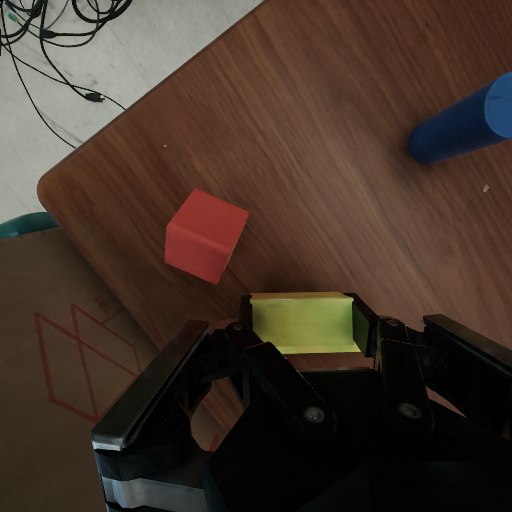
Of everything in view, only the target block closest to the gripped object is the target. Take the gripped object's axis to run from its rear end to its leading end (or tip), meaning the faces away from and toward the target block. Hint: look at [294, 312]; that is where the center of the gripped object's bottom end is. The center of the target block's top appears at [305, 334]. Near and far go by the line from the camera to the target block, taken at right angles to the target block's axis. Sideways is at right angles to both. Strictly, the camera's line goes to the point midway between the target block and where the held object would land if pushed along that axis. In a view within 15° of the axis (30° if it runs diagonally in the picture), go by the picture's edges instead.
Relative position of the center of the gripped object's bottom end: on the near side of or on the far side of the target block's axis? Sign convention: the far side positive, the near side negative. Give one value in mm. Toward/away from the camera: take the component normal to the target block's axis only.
-20.1

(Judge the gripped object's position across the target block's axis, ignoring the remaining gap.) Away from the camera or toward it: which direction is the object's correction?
Away from the camera.

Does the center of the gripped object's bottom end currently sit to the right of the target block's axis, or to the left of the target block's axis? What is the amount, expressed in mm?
left, 1.3 mm

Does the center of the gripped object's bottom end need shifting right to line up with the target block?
yes

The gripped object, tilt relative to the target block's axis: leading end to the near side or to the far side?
far side

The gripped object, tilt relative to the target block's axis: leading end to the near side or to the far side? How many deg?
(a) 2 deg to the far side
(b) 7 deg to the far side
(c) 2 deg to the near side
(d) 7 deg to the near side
b

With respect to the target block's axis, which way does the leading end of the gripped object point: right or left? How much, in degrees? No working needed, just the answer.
left, 3 deg
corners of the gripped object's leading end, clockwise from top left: [250, 293], [337, 291], [337, 331], [250, 333]
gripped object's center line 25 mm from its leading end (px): [301, 321]
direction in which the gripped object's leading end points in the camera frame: [-0.02, -0.01, 1.00]
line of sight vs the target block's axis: 27 deg
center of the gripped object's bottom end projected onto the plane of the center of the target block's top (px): [293, 310]
